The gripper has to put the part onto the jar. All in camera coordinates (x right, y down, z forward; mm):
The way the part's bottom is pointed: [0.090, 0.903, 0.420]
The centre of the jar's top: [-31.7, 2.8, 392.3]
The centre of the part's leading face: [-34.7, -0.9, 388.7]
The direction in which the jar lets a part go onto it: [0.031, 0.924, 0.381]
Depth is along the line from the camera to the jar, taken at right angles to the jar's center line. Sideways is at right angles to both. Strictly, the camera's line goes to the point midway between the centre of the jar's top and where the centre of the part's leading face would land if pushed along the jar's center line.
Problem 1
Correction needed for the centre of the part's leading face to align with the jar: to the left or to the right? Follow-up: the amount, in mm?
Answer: right, 3 mm

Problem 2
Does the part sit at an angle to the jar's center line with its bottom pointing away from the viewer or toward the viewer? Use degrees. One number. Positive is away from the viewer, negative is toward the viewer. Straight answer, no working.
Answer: 2

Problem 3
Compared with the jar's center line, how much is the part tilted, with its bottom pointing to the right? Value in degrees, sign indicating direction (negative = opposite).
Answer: 4
